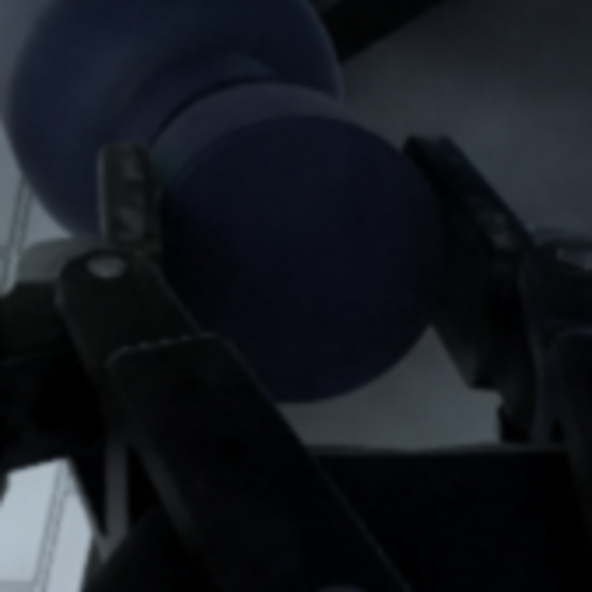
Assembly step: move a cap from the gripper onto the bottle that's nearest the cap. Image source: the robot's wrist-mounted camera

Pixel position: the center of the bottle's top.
(243, 177)
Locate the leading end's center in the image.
(262, 209)
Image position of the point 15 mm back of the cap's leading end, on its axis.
(279, 238)
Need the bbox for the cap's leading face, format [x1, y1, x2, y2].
[132, 81, 392, 330]
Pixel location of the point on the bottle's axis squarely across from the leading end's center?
(272, 205)
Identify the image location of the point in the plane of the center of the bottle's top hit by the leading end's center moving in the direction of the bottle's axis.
(234, 180)
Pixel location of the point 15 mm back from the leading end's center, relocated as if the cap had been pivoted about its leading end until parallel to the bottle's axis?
(295, 243)
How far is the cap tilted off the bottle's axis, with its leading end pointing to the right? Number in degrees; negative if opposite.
+10
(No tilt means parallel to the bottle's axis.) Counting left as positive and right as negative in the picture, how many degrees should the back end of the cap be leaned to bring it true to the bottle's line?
-10°
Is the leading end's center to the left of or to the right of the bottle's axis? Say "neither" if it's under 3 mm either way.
neither
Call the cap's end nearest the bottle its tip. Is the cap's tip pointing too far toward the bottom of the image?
Yes
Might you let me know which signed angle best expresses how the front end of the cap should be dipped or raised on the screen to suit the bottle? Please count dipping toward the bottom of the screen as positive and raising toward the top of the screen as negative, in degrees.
-3°
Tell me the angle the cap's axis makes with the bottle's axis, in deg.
10
